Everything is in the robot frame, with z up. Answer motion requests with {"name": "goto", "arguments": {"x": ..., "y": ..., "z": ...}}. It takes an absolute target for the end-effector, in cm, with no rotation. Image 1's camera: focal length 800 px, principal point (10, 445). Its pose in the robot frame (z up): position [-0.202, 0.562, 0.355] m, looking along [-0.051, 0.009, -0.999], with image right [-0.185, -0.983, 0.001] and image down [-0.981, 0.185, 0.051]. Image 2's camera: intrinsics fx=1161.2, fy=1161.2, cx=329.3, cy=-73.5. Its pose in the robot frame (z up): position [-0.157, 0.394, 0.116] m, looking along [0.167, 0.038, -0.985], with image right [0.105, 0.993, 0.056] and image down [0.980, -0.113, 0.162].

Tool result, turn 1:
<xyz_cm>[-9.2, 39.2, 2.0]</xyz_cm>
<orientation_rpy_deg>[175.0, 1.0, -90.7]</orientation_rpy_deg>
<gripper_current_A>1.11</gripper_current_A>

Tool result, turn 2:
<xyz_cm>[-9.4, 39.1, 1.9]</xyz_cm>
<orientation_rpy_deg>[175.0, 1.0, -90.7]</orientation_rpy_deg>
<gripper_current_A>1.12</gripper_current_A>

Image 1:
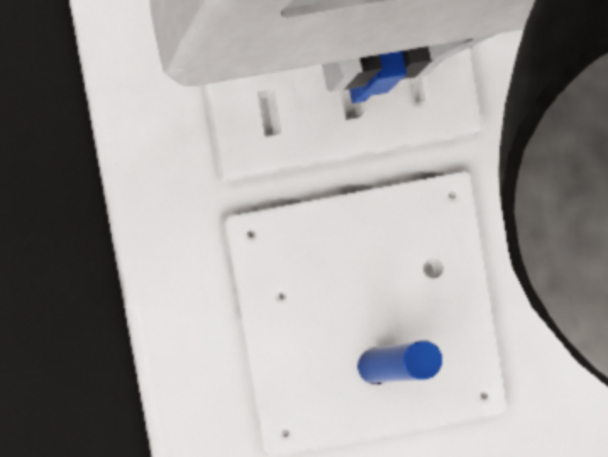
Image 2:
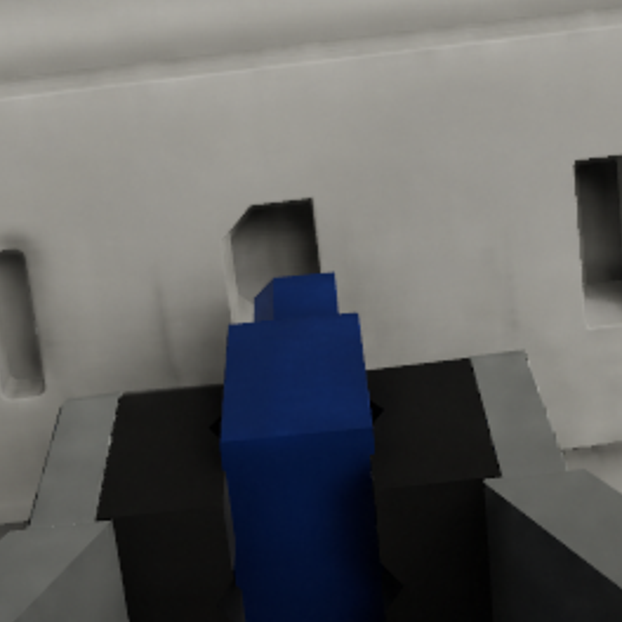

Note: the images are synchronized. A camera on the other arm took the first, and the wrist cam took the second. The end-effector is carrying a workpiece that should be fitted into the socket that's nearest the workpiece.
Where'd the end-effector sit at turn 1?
[-9.2, 39.2, 2.0]
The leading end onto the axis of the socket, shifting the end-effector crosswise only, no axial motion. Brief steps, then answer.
Now at [-9.4, 39.1, 1.9]
Move by [-0.2, -0.2, 0.0]
x: -9.4 - 0.2 = -9.6
y: 39.1 - 0.2 = 38.9
z: 1.9 + 0.0 = 1.9
=> {"name": "goto", "arguments": {"x": -9.6, "y": 38.9, "z": 1.9}}
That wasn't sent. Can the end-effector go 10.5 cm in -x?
{"name": "goto", "arguments": {"x": -19.9, "y": 39.1, "z": 1.9}}
